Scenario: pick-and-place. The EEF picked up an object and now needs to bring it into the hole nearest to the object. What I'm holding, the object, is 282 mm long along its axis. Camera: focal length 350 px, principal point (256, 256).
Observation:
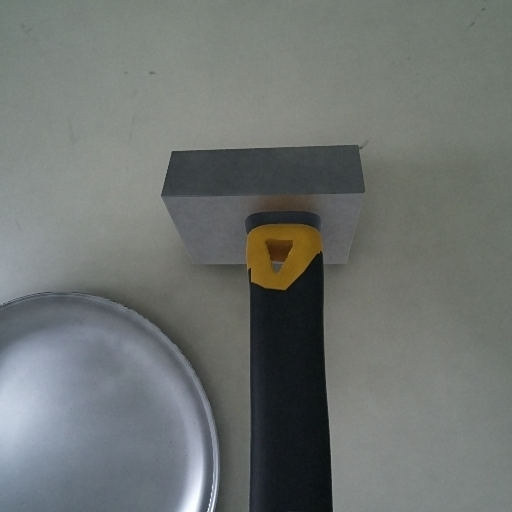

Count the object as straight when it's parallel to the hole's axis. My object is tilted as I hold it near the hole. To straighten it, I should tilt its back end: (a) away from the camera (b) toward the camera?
b
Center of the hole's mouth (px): (282, 227)
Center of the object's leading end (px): (283, 231)
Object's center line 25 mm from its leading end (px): (283, 279)
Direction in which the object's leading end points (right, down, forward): [0.03, -0.90, 0.44]
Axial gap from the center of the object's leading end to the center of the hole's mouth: 0.0022 m
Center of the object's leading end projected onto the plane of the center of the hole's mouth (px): (283, 227)
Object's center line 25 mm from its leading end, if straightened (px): (283, 277)
